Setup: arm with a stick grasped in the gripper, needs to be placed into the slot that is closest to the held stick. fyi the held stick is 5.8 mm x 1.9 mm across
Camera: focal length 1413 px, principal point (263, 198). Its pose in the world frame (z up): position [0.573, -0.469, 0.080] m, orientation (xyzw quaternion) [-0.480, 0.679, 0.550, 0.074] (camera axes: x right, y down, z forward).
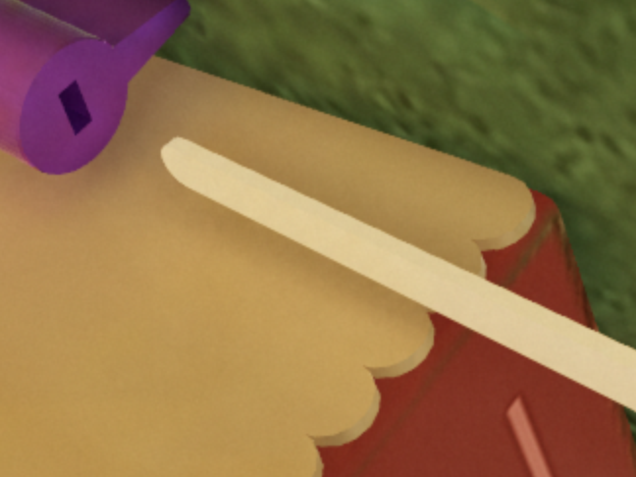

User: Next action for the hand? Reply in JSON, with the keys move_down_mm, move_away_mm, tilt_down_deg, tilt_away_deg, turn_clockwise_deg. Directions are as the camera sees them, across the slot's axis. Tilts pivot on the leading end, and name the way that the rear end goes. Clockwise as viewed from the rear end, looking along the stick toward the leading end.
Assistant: {"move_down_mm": 0.1, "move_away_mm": -3.6, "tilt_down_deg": 1, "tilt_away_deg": 7, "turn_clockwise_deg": -3}
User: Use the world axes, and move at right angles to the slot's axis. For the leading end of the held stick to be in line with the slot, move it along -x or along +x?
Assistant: +x
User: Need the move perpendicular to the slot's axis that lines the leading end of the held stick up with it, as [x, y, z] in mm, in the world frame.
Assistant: [2.9, -1.4, 1.7]
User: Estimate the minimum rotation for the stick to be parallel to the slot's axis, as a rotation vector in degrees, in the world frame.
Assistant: [2, -1, -6]
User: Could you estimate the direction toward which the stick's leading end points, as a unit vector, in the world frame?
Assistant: [0.33, 0.94, -0.04]
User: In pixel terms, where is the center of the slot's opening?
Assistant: (75, 107)
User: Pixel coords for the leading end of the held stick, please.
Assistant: (168, 154)
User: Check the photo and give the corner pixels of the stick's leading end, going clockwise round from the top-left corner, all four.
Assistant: (156, 142), (168, 133), (179, 165), (168, 175)
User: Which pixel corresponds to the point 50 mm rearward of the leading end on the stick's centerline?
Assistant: (511, 320)
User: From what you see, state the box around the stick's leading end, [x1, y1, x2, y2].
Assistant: [156, 133, 179, 175]
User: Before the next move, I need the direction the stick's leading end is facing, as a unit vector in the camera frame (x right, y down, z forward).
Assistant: [-0.69, -0.33, 0.64]
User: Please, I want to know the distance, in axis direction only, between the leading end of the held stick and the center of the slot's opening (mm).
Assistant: 12.9 mm
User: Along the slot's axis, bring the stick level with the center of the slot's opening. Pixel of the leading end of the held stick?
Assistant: (93, 116)
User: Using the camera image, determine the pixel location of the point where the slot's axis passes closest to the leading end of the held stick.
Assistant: (150, 146)
